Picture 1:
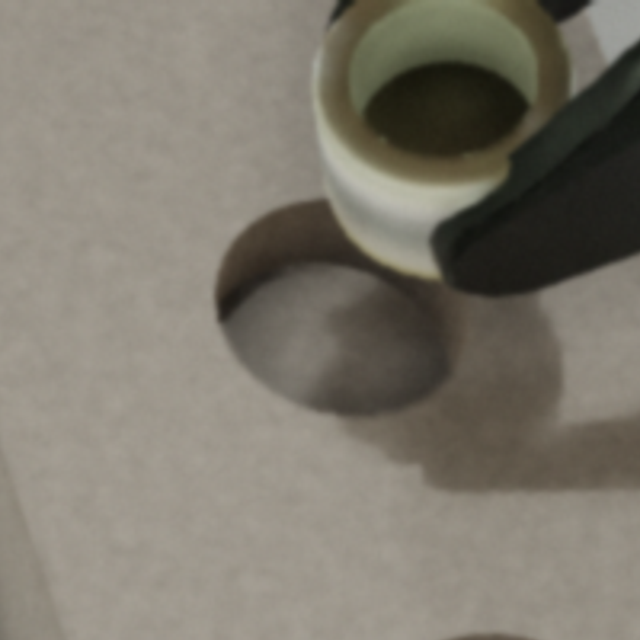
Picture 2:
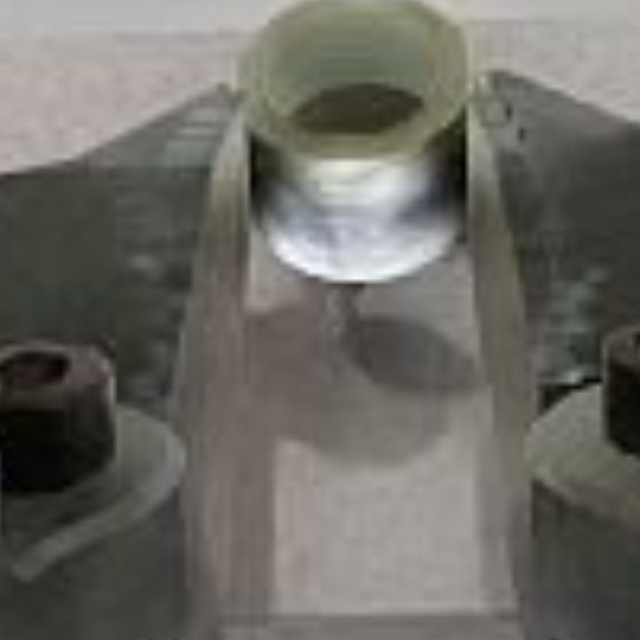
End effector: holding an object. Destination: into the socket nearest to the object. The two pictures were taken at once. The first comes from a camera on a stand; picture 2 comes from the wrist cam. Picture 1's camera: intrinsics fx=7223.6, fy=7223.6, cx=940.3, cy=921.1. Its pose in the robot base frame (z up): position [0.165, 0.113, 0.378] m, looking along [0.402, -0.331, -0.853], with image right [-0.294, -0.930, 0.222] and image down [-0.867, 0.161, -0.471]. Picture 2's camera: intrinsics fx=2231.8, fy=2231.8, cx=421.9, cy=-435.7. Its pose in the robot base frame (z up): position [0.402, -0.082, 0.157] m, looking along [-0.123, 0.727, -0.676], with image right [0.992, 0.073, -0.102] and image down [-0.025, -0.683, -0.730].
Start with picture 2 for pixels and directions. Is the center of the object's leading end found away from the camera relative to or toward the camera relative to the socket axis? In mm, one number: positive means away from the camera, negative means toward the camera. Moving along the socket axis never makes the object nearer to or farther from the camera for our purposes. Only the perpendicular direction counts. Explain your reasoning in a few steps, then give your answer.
Picture 2: leading end at (366, 205), socket at (440, 291)
Picture 1: leading end at (451, 188), socket at (342, 306)
Let g be the gap along the axis, d the offset away from picture 2's camera, and s the offset to the right in picture 2
s ≈ -3.6 mm
In picture 2 it looks 5.9 mm out along the axis: 0.49 g + 0.87 d + 0.02 s = 5.9
In picture 1 it looks 8.4 mm out along the axis: 0.56 g - 0.57 d + 0.6 s = 8.4
Solving: g = 16.4 mm, d = -2.4 mm
So: -2.4
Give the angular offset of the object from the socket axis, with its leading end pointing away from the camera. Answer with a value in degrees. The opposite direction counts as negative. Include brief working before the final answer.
If it were straight, the object would be seen about 32° from end-on
It's seen about 43° from end-on
Its top leans 43 - 32 = 11° away from the camera, so its leading end points toward the camera
So: -11
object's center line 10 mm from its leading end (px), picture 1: (444, 93)
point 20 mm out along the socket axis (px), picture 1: (395, 118)
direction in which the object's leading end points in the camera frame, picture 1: [-0.02, 0.45, 0.89]
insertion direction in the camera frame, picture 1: [-0.22, 0.47, 0.85]
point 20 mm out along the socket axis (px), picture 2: (409, 128)
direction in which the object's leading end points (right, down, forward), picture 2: [0.06, 0.85, 0.52]
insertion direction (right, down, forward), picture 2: [0.10, 0.73, 0.68]
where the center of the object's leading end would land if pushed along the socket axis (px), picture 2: (395, 334)
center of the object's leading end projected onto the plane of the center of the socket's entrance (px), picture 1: (406, 339)
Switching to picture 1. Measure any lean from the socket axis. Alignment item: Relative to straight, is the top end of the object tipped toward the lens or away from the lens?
The top end is tipped 4° toward the lens.
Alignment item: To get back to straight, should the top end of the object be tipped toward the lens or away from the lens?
The top end should be tipped 4° away from the lens.
